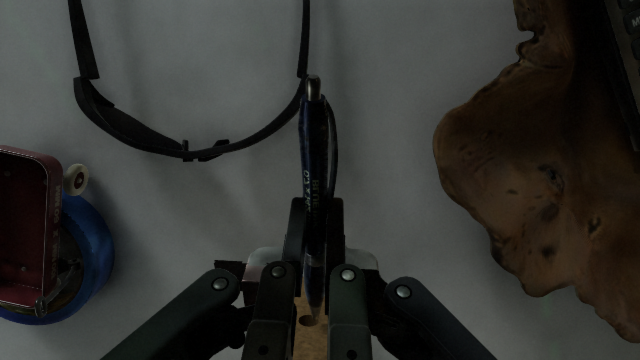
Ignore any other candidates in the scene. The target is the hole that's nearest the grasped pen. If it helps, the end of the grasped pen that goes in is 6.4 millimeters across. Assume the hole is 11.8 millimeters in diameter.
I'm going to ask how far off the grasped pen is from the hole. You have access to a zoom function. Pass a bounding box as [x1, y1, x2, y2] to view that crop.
[260, 260, 360, 360]
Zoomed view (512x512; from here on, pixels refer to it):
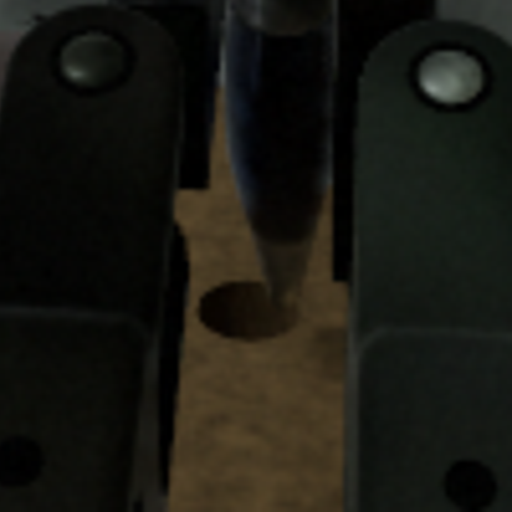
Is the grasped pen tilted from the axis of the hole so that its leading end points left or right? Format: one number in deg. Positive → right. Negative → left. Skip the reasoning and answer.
2
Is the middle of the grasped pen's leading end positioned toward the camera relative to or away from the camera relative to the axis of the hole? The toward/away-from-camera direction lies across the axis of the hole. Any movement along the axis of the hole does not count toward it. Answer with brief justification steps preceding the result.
Leading end at (284, 301), hole at (248, 310)
Gap along the axis ≈ 6.1 mm
Pushed straight in, it lands at (281, 350)
Its miss has a component of 38.6 px toward the camera
Scale that way ≈ 5.27 px/mm
Offset = 38.6 / 5.27 = 7.3 mm
Answer: Toward
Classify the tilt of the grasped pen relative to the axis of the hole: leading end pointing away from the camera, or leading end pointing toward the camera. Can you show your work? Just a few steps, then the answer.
If it were straight, the grasped pen would be seen about 57° from end-on
It's seen about 32° from end-on
Its tail end leans 57 - 32 = 25° toward the camera, so its leading end points away from the camera
Answer: Away
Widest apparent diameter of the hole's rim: 104 px
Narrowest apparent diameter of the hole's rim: 60 px
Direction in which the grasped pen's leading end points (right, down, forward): [0.00, 0.78, 0.62]
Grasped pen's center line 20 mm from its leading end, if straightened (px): (294, 135)
